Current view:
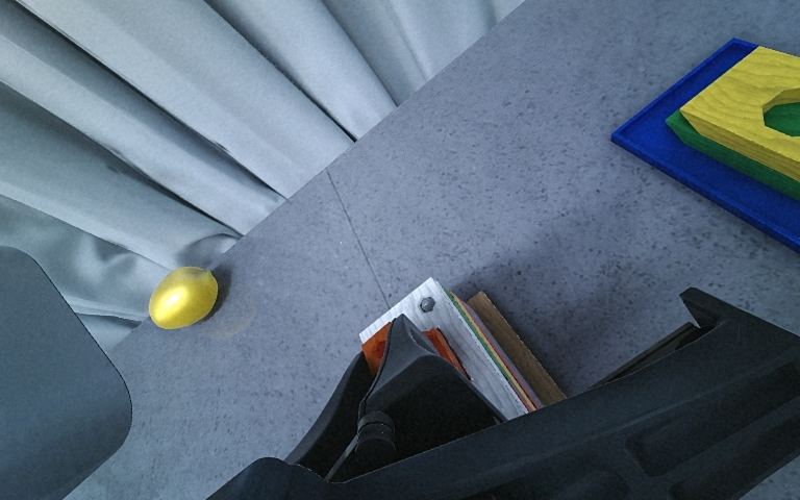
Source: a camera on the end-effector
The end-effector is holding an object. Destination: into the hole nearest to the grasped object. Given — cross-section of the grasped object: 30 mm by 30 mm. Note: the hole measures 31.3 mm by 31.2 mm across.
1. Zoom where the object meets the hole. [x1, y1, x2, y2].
[370, 300, 530, 460]
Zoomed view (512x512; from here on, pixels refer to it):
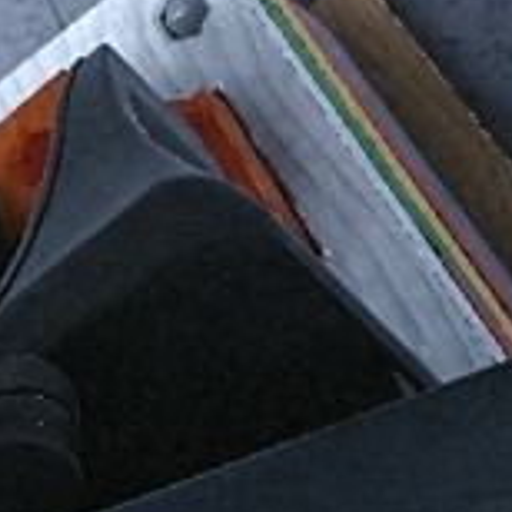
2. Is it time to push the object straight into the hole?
No. Swing the object's tail end 7.4° toward the bottom of the picture and 9.1° nearer to the camera, pivoting on its leading end. Roll it 2.2° clockwise, as seen from its tail end. Shift the object 1.8 mm toward the top of the picture and 3.6 mm further from the camera. Then push it straight in.
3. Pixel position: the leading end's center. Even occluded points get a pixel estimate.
[197, 235]
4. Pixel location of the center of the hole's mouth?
[190, 221]
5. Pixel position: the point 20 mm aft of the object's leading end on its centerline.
[125, 199]
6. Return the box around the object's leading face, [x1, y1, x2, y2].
[90, 102, 321, 383]
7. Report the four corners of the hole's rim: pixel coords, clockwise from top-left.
[72, 192], [217, 81], [326, 254], [161, 373]
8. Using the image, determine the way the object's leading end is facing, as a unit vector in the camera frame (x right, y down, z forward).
[0.57, 0.50, 0.65]
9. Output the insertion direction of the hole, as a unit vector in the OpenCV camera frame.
[0.47, 0.38, 0.79]
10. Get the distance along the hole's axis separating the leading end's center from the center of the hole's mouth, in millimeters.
4.6
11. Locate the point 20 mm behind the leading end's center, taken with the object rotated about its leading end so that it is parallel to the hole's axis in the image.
[139, 222]
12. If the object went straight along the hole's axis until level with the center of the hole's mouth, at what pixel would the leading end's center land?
[208, 237]
